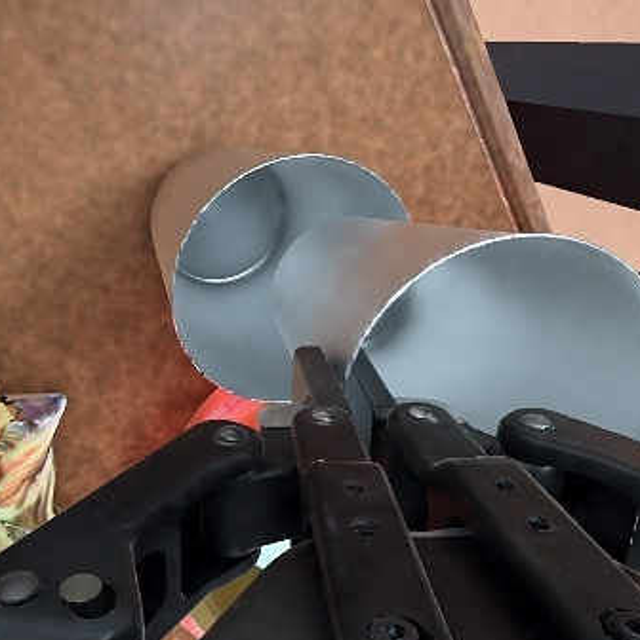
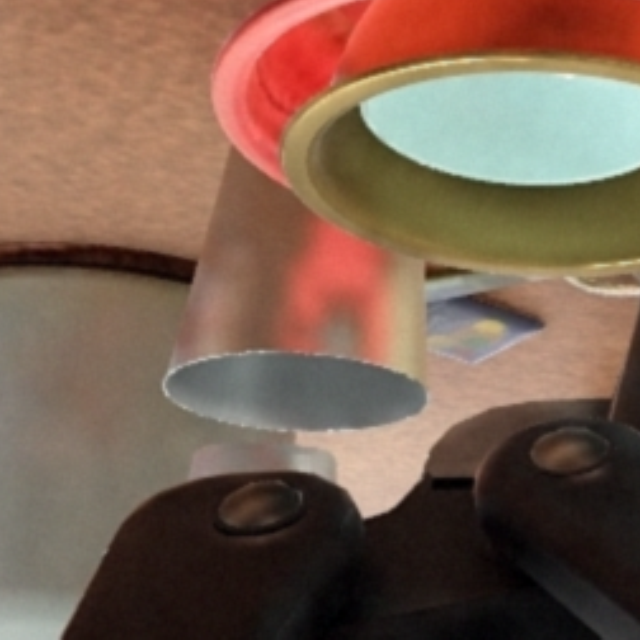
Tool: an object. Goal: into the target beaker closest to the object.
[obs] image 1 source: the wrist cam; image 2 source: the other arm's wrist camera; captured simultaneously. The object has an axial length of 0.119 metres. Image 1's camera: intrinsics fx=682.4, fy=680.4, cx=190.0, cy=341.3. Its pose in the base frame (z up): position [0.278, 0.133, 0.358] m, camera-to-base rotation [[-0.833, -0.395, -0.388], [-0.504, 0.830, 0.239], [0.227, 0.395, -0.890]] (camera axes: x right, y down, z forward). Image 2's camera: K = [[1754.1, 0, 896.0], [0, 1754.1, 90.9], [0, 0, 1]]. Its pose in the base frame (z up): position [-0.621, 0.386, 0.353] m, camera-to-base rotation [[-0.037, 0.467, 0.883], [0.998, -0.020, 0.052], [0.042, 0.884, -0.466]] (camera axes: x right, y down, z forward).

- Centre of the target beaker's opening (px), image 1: (298, 287)
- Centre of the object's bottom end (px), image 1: (341, 290)
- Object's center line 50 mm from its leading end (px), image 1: (390, 325)
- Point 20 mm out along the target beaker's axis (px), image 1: (317, 303)
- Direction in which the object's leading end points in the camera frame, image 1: [-0.11, -0.30, 0.95]
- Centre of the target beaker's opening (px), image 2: (298, 394)
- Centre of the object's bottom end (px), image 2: (267, 450)
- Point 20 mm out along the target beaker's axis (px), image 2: (293, 438)
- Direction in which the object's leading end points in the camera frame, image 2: [0.00, -0.95, 0.32]
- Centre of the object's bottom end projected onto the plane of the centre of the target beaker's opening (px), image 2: (274, 393)
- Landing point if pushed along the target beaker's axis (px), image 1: (316, 270)
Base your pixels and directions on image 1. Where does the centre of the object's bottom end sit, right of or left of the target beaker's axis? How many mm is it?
Right, 7.4 mm
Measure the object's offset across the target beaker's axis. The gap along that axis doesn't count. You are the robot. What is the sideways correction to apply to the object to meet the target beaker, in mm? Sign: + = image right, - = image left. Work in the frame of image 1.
-7.4 mm
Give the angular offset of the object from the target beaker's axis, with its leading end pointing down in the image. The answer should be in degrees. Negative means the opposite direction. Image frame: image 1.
6
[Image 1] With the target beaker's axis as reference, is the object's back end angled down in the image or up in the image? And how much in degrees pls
Up, 6 degrees
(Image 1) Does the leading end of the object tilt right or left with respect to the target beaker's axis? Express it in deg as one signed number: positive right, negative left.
7
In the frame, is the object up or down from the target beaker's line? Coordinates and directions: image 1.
It's up from the line in the frame.
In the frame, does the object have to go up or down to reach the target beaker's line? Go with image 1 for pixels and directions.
It has to go down in the frame.
